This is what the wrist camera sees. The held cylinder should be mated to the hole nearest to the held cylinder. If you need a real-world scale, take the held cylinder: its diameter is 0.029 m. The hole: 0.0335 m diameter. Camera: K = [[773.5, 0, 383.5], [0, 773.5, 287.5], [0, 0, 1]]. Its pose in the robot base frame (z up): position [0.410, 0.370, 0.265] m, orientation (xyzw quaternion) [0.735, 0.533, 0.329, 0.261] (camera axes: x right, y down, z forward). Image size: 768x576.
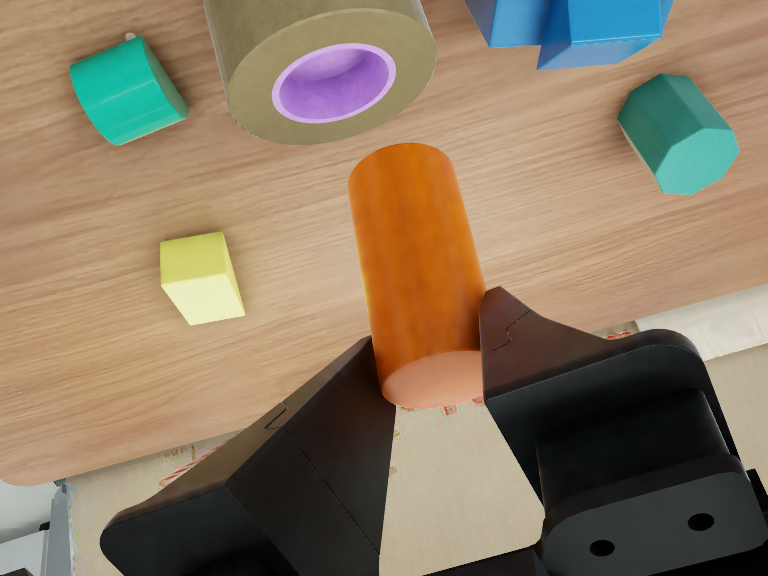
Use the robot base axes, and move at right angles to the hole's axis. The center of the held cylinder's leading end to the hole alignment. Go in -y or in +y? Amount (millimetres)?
-y, 9.8 mm
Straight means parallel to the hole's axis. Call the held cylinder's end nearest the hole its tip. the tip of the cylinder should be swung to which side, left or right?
left
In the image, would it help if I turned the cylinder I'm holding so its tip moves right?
No
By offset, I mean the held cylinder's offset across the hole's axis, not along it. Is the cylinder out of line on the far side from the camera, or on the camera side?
On the camera side, 10.5 mm.
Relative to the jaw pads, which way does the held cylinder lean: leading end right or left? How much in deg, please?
0.0 degrees
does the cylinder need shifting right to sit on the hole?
no
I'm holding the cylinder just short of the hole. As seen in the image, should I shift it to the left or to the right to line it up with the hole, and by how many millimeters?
To the left, 9.8 mm
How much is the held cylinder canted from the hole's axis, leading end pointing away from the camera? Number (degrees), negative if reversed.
14.2
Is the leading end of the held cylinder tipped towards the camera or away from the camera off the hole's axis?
Away
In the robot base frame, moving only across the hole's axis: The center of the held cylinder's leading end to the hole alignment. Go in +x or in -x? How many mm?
+x, 9.8 mm
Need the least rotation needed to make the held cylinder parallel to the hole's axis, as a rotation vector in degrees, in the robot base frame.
[-4, 14, 2]
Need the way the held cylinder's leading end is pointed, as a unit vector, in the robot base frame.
[-0.13, 0.08, -0.99]
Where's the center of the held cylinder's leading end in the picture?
(400, 180)
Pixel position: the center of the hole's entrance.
(334, 86)
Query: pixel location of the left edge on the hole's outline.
(281, 103)
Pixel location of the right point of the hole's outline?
(388, 68)
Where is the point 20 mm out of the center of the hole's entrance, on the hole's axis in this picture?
(351, 143)
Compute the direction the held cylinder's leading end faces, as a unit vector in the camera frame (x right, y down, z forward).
[-0.15, -0.83, 0.54]
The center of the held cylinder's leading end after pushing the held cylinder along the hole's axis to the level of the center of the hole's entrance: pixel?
(360, 55)
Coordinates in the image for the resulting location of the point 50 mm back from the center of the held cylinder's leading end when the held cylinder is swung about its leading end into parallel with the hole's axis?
(457, 355)
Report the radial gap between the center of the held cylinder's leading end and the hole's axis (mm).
14.4 mm
